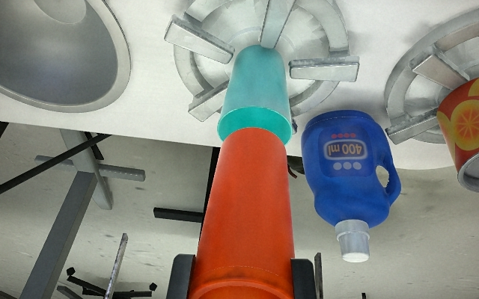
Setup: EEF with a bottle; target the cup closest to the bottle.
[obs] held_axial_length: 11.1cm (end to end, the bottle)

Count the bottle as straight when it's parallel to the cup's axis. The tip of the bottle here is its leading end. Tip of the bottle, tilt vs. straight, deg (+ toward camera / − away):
-19°
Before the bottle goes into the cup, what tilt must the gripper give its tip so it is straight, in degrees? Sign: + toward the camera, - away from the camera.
+19°
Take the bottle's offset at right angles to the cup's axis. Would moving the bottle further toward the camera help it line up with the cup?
No
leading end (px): (253,155)
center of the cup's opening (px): (254,132)
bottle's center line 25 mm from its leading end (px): (250,186)
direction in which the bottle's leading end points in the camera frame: [0.08, -0.56, 0.83]
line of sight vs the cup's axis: 50°
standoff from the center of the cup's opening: 33.3 mm
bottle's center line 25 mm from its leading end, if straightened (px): (250,197)
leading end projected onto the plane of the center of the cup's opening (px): (256,109)
